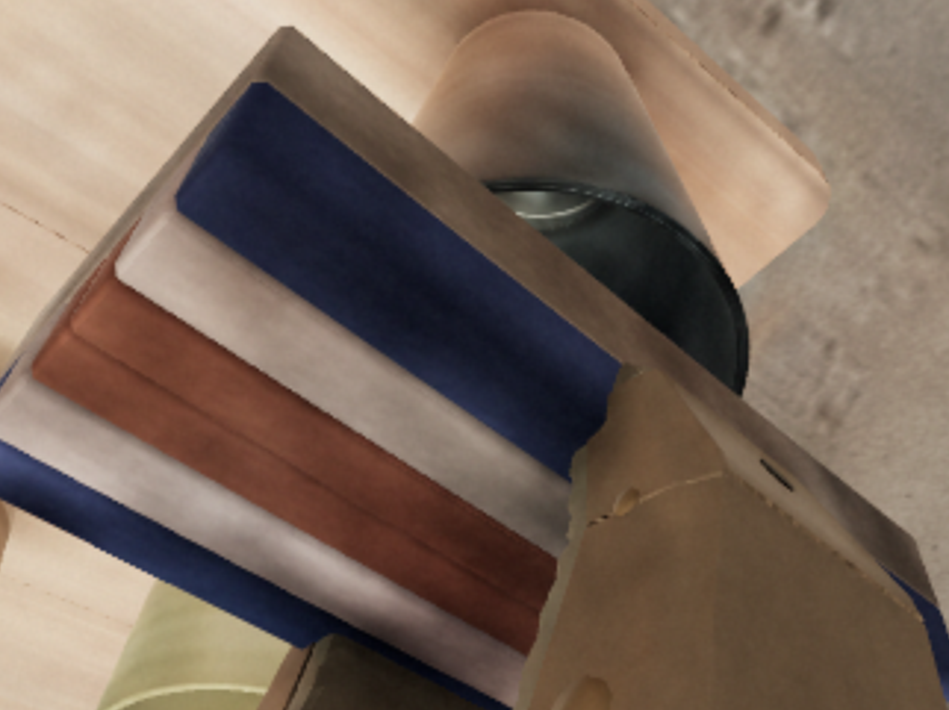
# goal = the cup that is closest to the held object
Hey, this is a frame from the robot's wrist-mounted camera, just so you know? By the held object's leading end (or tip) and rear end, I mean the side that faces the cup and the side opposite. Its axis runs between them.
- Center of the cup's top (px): (533, 375)
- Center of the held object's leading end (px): (524, 436)
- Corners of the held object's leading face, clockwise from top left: (287, 15), (915, 534), (661, 682), (37, 314)
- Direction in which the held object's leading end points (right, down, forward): [-0.03, -0.62, 0.78]
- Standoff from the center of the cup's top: 21.0 mm
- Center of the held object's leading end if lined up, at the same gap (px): (534, 463)
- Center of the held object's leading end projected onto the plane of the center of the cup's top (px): (524, 348)
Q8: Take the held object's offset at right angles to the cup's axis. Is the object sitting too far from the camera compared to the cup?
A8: No
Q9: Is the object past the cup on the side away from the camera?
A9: No
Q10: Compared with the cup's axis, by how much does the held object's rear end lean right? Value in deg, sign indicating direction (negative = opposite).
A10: -1
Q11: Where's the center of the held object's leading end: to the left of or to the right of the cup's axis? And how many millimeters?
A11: 1.5 mm left
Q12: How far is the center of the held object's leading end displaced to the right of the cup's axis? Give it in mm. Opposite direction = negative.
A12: -1.5
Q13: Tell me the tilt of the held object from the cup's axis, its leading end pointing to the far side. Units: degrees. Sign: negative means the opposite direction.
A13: 1
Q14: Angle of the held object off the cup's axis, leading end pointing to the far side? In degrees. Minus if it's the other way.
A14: 1
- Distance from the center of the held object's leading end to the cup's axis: 6.1 mm
